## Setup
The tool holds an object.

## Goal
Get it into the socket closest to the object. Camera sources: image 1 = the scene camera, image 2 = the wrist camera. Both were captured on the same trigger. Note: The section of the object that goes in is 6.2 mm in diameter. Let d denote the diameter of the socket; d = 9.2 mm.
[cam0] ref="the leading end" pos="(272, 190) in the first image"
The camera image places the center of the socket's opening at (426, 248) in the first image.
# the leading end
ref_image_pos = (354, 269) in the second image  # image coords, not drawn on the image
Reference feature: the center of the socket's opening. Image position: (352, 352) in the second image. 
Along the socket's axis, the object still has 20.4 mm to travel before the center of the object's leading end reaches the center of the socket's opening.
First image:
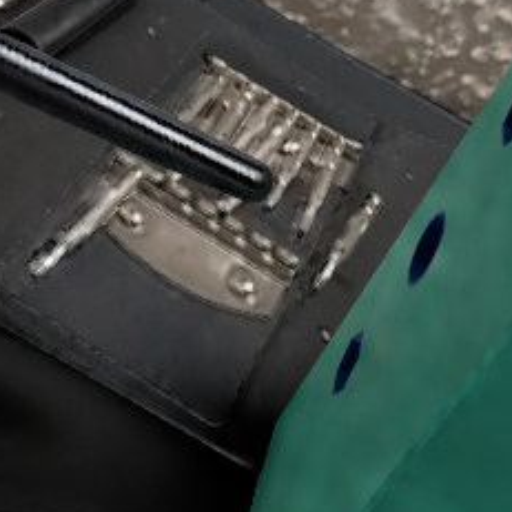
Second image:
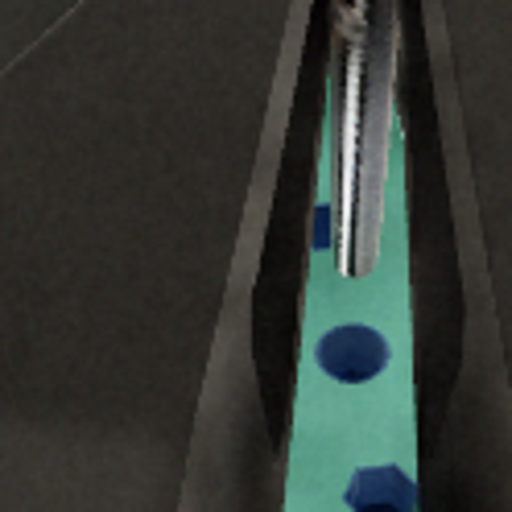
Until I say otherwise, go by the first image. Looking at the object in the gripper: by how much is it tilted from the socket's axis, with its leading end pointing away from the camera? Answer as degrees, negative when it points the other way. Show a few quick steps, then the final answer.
If it were straight, the object would be seen about 86° from end-on
It's seen about 87° from end-on
Its tail end leans 87 - 86 = 1° farther from the camera, so its leading end points closer to the camera
=> -1

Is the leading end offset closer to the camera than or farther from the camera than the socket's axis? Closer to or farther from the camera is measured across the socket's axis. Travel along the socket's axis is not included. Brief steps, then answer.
The first image: leading end at (272, 190), socket at (426, 248)
The second image: leading end at (354, 269), socket at (352, 352)
Let g be the gap along the axis, d the offset away from the first image's camera, and s the offset downward in the first image
s ≈ 1.8 mm
In the first image it looks 20.2 mm out along the axis: 0.97 g + 0.25 d = 20.2
In the second image it looks -0.1 mm across the axis (right is positive): 0.69 d - 0.72 s = -0.1
Solving: g = 20.4 mm, d = 1.7 mm
=> farther

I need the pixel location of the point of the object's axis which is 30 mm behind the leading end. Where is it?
(51, 86)

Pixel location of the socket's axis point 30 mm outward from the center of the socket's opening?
(209, 144)

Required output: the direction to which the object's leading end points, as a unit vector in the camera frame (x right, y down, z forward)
[0.90, 0.43, 0.07]

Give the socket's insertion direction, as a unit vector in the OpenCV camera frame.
[0.89, 0.44, 0.09]

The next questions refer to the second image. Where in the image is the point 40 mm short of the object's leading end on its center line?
(361, 80)

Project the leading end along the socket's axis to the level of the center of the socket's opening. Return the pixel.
(352, 338)

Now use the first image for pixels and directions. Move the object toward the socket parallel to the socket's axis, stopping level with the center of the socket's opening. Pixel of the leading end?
(417, 259)
